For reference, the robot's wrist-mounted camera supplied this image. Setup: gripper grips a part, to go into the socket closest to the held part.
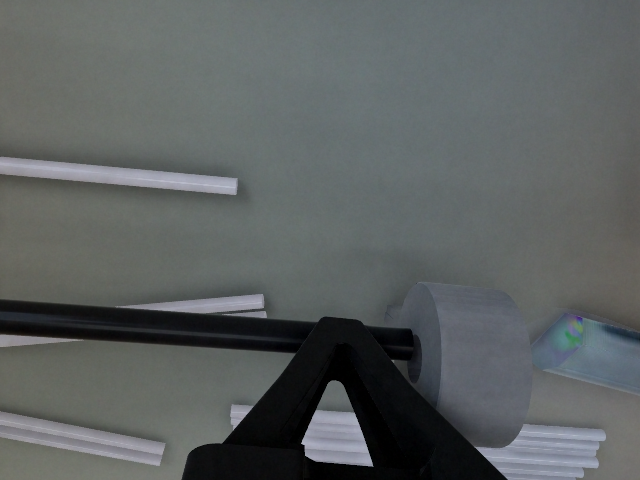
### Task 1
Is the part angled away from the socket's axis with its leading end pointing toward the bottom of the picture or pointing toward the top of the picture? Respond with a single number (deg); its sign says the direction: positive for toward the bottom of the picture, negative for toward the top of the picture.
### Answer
-1
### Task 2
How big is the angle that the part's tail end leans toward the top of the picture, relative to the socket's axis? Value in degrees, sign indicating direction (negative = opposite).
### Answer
-1
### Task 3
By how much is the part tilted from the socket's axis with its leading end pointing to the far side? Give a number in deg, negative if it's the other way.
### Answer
0
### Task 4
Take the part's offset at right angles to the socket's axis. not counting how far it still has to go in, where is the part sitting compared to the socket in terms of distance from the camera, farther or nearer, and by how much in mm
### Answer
farther, 6.2 mm
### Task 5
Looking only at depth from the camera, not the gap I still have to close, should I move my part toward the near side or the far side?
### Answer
Toward the near side.
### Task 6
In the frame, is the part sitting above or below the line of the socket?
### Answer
Above
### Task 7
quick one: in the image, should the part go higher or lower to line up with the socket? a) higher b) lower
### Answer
b
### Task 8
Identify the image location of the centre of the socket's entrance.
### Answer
(414, 358)
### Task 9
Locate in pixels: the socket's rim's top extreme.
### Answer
(415, 334)
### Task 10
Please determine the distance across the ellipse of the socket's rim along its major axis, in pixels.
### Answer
50 px
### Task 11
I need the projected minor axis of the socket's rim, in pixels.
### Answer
15 px
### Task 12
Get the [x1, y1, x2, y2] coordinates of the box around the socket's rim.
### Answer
[407, 334, 421, 383]
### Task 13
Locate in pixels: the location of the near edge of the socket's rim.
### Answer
(422, 359)
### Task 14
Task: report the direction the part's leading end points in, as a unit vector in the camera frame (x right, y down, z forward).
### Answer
[0.99, 0.09, 0.10]
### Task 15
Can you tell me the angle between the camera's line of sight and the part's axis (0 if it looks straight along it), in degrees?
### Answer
73 deg
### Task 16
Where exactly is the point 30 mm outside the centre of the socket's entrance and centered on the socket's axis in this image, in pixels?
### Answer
(326, 351)
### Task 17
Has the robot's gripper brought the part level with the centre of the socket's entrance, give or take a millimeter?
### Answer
Yes
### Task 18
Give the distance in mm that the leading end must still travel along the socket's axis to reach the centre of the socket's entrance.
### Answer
0.3 mm
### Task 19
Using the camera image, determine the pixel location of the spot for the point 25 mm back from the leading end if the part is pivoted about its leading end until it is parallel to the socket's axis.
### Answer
(338, 338)
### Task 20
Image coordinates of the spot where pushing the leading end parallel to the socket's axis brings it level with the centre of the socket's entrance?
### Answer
(409, 344)
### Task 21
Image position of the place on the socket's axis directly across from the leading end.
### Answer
(413, 358)
